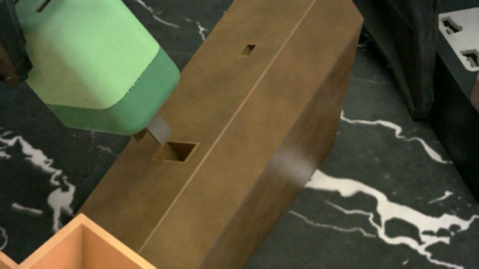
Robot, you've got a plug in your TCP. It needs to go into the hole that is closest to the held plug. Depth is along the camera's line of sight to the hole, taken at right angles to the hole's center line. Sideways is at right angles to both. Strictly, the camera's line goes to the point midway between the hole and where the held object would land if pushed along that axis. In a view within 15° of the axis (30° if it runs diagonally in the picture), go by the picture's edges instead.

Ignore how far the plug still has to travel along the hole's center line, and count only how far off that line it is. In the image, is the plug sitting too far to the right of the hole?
No
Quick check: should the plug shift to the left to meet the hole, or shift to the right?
It should shift to the right.
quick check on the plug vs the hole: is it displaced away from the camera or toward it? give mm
away from the camera, 4.0 mm
